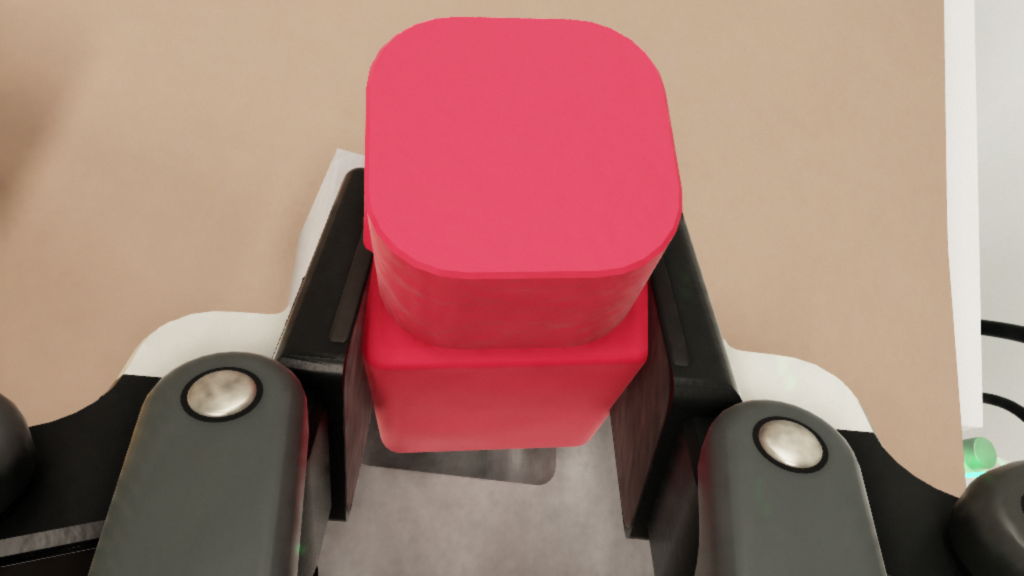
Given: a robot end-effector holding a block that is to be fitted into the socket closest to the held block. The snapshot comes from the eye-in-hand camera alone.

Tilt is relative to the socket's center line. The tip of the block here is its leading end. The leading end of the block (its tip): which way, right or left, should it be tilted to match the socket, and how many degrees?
Left, 18°

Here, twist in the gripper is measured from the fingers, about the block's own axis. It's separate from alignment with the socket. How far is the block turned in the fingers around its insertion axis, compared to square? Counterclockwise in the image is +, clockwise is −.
7°

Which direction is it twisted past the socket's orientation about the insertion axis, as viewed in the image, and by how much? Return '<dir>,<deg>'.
counterclockwise,6

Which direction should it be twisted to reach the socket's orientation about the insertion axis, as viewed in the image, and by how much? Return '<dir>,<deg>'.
clockwise,6

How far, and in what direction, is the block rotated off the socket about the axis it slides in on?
6 degrees counterclockwise

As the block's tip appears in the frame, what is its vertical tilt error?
Tip tilted down

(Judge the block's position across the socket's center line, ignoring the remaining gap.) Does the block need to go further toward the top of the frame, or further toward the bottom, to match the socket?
Further toward the bottom
